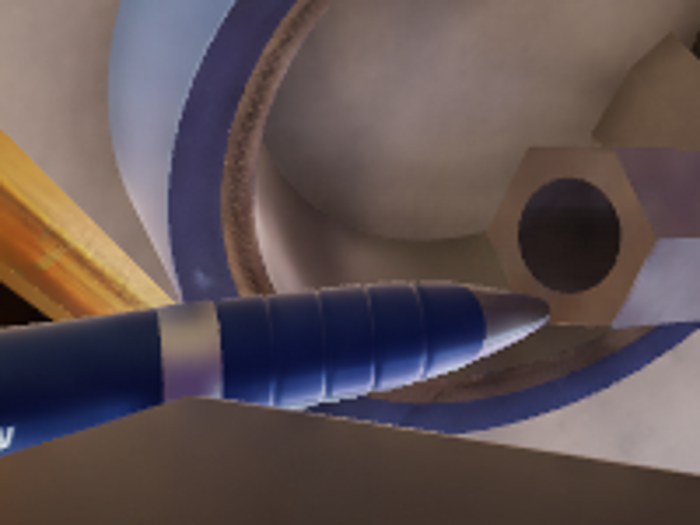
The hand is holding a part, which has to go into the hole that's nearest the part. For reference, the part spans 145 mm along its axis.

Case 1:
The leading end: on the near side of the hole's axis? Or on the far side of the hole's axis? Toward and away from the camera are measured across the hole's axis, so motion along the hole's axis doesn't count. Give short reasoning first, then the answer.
Leading end at [539, 310], hole at [568, 235]
Gap along the axis ≈ 2.7 mm
Pushed straight in, it lands at [554, 309]
Its miss has a component of 18.3 px to the far side
Scale that way ≈ 7.67 px/mm
Offset = 18.3 / 7.67 = 2.4 mm
So: far side
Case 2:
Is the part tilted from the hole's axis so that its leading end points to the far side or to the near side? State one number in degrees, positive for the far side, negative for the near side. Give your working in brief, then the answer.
Leading end at [539, 310]
50 mm back along its center line: [181, 367]
If it were straight, that would be at [206, 337]
The difference has a component of 28.2 px to the far side
At about 7.92 px/mm, that's 28.2 / 7.92 = 3.6 mm
Its rear end leans asin(3.6 / 50) = 4° that way, so its leading end points to the near side
So: -4
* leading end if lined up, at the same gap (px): [554, 235]
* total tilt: 5 degrees
